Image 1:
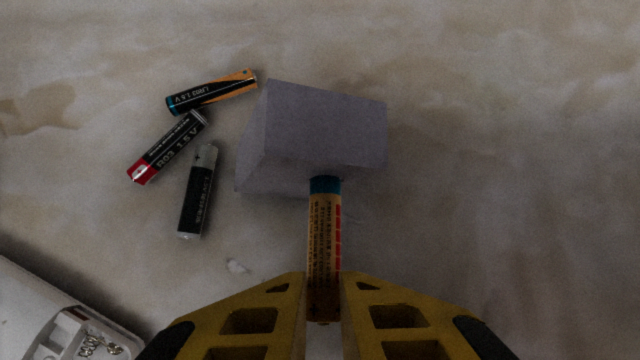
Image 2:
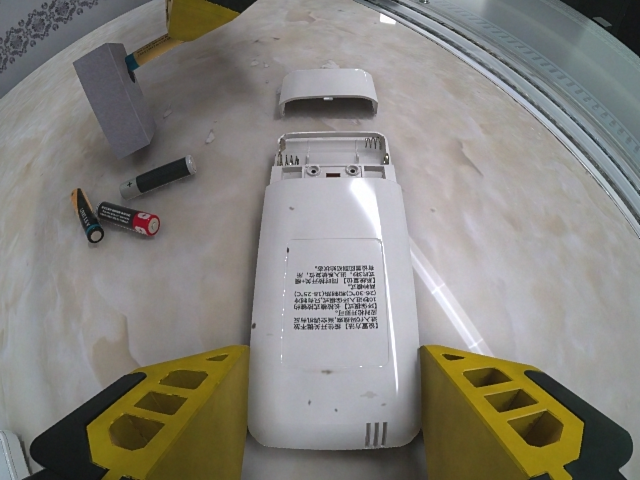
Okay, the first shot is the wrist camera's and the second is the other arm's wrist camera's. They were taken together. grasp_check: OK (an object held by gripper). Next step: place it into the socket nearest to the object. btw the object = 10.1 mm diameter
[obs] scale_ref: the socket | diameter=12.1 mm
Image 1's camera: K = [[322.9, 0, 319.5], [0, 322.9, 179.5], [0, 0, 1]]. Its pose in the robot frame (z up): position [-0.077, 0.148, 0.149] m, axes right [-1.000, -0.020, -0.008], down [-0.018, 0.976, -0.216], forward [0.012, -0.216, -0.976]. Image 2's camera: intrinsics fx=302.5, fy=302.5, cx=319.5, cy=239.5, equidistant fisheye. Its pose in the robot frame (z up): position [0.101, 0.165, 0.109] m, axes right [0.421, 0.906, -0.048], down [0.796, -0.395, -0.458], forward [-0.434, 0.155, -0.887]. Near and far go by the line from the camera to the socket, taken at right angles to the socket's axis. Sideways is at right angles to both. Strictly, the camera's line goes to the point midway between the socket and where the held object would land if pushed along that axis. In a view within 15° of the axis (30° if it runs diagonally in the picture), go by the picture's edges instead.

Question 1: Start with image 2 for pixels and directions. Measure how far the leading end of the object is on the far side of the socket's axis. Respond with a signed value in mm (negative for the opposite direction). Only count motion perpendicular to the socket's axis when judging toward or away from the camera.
-2.7
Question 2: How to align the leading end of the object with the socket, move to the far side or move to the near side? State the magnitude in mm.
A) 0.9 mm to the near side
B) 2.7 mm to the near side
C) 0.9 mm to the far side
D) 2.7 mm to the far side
D
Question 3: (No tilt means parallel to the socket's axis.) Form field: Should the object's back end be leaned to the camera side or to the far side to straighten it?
The back end should be leaned 2° to the far side.
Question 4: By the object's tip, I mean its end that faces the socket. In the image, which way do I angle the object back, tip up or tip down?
Tip up
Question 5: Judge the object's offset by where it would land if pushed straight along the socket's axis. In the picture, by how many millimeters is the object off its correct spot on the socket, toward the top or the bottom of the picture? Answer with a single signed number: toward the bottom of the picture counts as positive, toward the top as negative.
-6.2 mm
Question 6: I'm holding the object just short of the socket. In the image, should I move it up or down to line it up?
down
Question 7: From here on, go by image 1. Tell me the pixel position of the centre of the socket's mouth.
x=326, y=180
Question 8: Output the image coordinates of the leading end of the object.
x=325, y=178
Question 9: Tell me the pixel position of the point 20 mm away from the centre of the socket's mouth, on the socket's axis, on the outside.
x=325, y=239
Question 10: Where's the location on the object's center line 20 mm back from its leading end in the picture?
x=324, y=240
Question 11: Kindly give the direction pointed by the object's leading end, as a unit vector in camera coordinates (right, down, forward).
[0.02, -0.95, 0.30]
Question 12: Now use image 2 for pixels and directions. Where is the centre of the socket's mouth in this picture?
x=131, y=74
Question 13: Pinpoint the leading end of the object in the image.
x=127, y=64
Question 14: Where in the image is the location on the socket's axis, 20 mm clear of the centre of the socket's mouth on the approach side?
x=161, y=59
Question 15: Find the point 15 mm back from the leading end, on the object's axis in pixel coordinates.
x=150, y=51
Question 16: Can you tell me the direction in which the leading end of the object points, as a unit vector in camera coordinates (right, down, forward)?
[-0.90, 0.43, -0.07]
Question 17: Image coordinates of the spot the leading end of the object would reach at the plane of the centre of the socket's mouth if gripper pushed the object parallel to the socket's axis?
x=126, y=65
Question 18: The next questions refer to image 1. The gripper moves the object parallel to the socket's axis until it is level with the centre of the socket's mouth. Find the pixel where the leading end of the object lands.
x=325, y=175
